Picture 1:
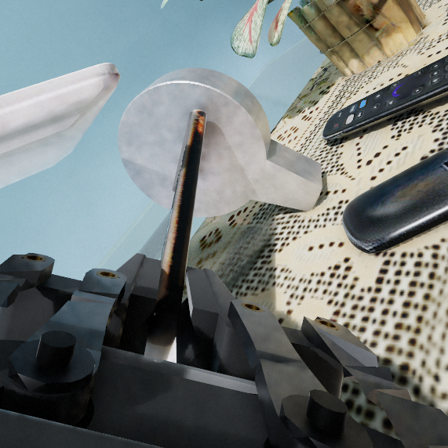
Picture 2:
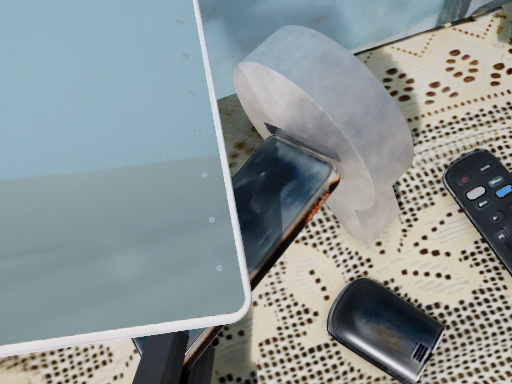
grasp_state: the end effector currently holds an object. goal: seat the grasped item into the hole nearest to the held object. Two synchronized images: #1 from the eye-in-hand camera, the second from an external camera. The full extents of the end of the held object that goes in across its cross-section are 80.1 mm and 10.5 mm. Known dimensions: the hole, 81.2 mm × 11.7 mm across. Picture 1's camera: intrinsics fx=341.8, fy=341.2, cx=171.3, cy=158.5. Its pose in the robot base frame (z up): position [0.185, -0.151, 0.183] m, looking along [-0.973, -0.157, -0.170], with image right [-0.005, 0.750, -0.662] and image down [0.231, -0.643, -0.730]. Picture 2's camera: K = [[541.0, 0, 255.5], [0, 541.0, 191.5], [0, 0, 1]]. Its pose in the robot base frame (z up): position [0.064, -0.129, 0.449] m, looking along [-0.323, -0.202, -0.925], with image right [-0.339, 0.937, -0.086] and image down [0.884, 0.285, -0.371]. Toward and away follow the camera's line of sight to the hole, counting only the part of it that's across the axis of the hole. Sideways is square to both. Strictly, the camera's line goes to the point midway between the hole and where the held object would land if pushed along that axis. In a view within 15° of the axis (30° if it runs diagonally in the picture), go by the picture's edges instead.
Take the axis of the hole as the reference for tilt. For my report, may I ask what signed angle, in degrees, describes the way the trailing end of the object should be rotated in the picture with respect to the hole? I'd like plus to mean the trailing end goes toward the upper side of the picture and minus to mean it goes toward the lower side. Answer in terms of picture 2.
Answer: +7.1°
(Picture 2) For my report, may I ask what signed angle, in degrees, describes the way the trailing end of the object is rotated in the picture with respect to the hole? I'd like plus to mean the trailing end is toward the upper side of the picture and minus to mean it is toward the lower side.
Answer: -7.1°
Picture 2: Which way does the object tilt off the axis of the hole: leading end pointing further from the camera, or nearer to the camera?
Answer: nearer
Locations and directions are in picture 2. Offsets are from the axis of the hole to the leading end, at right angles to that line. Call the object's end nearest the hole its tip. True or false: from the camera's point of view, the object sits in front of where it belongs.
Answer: True
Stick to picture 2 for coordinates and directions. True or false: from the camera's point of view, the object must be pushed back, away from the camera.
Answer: True
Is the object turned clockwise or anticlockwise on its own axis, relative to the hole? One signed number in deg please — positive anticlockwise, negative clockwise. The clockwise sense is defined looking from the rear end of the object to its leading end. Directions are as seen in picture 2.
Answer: 0.3
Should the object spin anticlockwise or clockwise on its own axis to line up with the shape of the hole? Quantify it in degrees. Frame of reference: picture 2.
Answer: 0.3° clockwise
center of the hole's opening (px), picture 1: (186, 156)
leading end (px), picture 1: (190, 148)
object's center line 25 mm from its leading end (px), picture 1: (187, 167)
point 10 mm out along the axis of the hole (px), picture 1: (183, 162)
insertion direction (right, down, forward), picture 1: [0.33, -0.49, 0.81]
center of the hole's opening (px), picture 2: (299, 140)
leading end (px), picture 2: (306, 150)
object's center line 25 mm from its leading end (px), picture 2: (282, 180)
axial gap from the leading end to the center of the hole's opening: 3.6 mm
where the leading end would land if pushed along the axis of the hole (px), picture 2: (310, 146)
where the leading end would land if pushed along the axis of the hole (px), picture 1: (191, 146)
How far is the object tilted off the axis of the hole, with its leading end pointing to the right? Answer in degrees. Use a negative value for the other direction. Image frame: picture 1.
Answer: -12.0
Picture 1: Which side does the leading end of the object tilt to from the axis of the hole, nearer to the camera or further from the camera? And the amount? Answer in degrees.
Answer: 0.6° nearer
